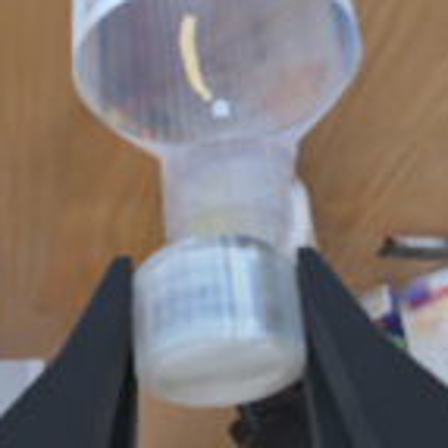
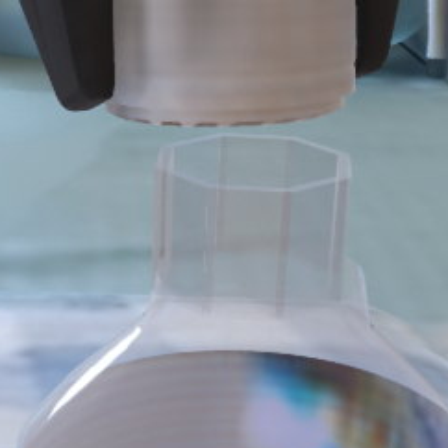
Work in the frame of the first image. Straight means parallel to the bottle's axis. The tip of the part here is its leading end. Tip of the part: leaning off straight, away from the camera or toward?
Away
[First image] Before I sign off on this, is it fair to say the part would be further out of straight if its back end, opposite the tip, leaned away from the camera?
No
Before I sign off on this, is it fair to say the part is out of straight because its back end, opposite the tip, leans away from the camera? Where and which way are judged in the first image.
No
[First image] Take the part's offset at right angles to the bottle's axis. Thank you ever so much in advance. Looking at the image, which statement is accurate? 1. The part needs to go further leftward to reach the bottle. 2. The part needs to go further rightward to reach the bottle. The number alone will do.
2
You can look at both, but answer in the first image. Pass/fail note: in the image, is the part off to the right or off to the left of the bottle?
Off to the left
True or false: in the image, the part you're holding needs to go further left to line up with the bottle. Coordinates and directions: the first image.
False
